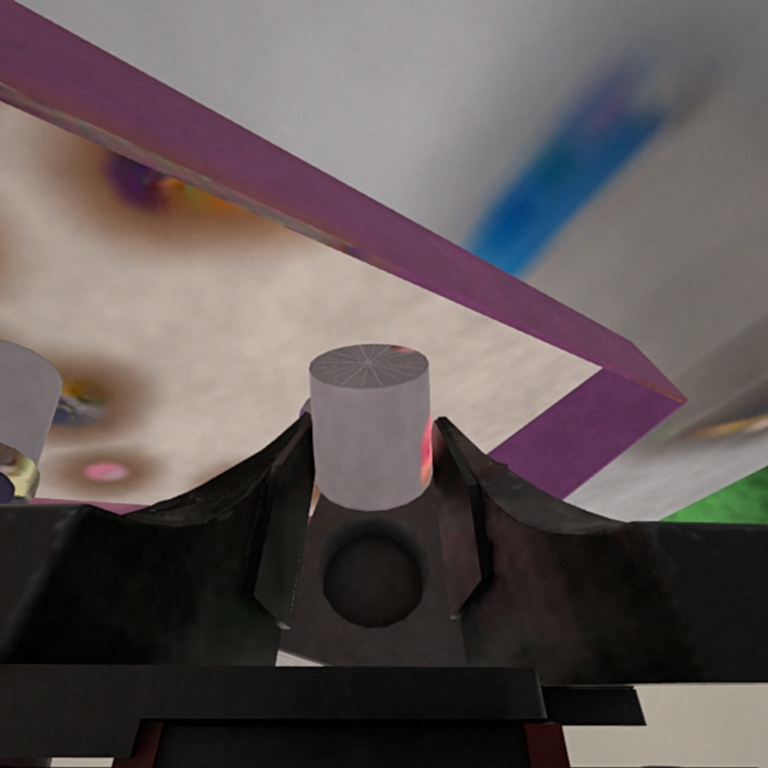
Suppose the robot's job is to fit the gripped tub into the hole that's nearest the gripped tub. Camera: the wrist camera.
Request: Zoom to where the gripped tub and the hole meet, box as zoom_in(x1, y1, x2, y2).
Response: zoom_in(140, 328, 580, 768)
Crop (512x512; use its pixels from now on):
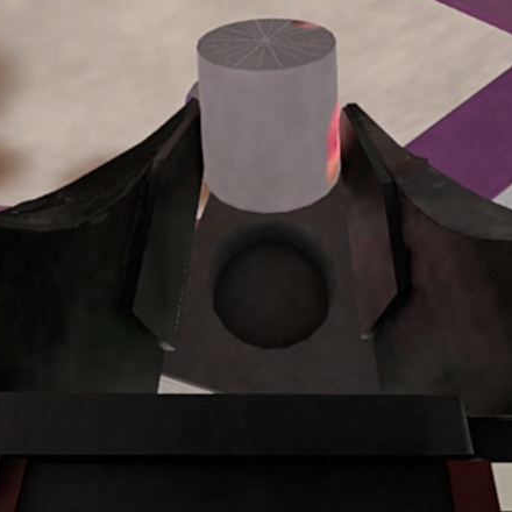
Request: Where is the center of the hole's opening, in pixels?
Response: (272, 275)
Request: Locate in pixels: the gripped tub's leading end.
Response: (272, 166)
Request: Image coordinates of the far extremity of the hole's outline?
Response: (276, 214)
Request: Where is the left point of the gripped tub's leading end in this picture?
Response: (205, 166)
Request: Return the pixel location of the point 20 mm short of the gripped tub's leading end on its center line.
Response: (269, 112)
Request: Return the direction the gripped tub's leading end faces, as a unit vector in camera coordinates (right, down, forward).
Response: [0.03, 0.91, 0.41]
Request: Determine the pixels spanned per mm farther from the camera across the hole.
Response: 2.7
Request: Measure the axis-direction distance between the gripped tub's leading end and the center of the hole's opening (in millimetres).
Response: 54
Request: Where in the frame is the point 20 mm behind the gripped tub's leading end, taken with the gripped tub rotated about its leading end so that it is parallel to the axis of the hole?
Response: (274, 130)
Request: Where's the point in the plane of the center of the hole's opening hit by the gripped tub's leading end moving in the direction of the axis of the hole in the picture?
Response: (268, 235)
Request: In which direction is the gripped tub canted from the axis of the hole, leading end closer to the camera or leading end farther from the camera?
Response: closer
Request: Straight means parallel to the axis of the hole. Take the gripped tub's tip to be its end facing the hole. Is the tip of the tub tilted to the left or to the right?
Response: The tip is tilted to the right.
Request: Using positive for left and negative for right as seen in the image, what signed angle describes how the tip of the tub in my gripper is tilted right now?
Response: -5°
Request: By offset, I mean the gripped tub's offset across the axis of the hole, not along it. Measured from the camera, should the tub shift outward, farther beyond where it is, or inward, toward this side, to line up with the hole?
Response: Inward
